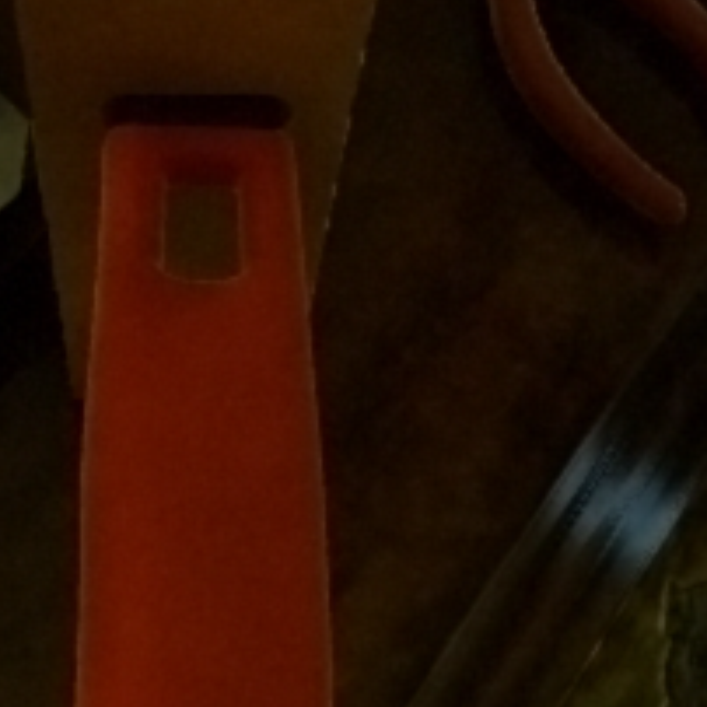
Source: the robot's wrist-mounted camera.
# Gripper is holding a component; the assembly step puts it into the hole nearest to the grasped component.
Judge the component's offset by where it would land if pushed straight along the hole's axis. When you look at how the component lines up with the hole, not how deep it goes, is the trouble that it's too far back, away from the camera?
No

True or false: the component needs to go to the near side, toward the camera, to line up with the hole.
False

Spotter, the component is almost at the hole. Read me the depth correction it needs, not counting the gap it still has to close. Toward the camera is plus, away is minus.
-4 mm

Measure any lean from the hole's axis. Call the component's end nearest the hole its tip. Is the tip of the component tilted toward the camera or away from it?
away
